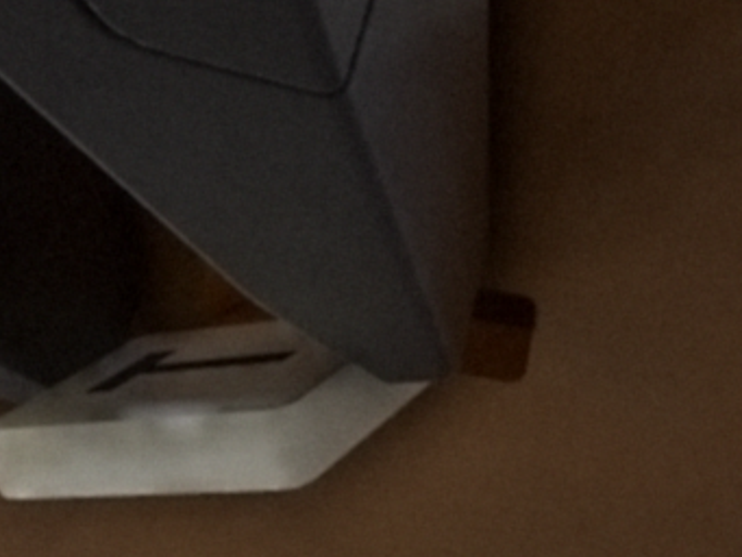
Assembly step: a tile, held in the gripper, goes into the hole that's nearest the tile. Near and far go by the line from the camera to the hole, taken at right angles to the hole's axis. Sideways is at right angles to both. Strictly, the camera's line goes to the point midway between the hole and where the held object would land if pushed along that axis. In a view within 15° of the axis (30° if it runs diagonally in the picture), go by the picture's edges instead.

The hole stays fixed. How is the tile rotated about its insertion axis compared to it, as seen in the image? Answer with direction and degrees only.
counterclockwise 17.0 degrees
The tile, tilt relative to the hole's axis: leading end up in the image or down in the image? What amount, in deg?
up, 3.5°
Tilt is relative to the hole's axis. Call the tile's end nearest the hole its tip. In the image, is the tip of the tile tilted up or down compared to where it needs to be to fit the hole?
up
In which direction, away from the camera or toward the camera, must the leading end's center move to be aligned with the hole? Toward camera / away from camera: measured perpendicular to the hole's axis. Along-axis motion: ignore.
toward
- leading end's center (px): [281, 353]
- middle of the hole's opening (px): [357, 309]
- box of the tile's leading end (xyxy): [135, 300, 446, 399]
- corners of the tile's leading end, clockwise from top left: [135, 334], [432, 300], [446, 375], [150, 399]
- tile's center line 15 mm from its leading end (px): [164, 432]
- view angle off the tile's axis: 29.7°
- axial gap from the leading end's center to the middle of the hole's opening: 1.2 mm
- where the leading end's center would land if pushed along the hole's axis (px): [289, 349]
